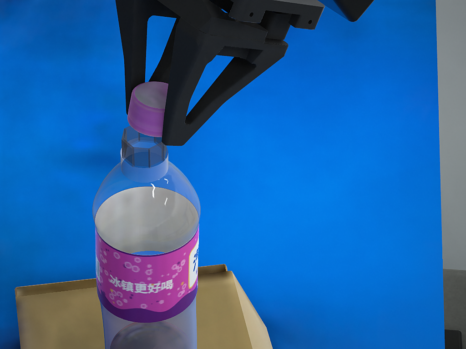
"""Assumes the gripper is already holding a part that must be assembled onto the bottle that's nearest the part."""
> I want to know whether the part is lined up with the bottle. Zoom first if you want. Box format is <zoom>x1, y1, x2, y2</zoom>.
<zoom>100, 70, 210, 180</zoom>
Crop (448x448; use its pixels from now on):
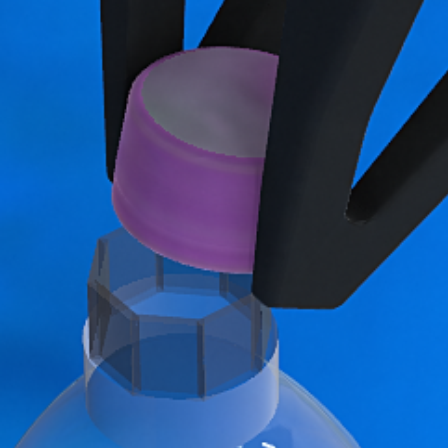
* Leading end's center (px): (224, 209)
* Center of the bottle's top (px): (179, 267)
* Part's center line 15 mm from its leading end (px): (238, 115)
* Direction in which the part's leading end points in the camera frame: [-0.15, 0.80, 0.57]
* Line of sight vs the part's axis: 56°
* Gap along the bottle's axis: 6.2 mm
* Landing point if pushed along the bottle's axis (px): (225, 245)
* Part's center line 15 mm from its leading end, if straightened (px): (223, 120)
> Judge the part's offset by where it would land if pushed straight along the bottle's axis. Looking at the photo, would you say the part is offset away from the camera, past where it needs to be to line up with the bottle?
Yes
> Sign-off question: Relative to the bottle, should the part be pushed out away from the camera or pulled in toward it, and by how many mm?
In toward the camera, 4.4 mm
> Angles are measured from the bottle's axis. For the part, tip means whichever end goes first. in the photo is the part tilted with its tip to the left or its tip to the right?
left
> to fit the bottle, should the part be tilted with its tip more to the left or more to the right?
right
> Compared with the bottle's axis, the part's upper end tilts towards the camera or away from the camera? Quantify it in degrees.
Away, 5°
